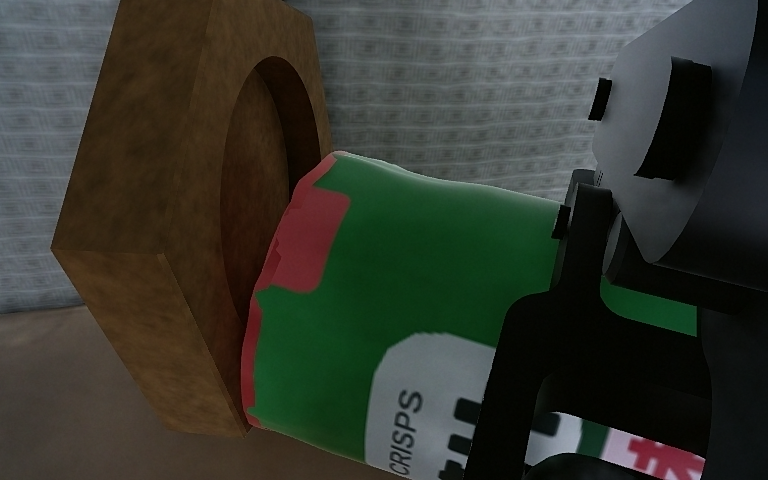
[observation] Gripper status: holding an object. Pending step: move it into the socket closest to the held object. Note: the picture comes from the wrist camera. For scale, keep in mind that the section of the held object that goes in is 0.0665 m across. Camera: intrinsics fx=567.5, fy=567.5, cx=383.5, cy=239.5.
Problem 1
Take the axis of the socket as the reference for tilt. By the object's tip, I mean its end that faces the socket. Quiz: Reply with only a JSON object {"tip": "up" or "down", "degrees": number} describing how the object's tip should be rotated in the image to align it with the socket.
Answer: {"tip": "down", "degrees": 12}

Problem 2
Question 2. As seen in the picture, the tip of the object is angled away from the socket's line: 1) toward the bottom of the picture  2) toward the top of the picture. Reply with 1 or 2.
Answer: 2

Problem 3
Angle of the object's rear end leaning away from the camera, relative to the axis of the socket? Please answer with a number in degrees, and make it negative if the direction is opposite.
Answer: -3

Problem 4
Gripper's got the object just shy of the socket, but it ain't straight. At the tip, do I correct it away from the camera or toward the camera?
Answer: Toward
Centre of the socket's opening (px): [283, 203]
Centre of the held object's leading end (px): [307, 286]
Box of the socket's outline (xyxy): [220, 56, 322, 344]
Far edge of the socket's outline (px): [322, 212]
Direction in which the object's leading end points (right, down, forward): [-0.95, -0.25, 0.21]
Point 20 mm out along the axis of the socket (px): [363, 205]
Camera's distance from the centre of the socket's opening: 14.2 cm
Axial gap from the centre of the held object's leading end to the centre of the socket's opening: 7.9 mm
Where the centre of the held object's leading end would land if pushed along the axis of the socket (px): [276, 285]
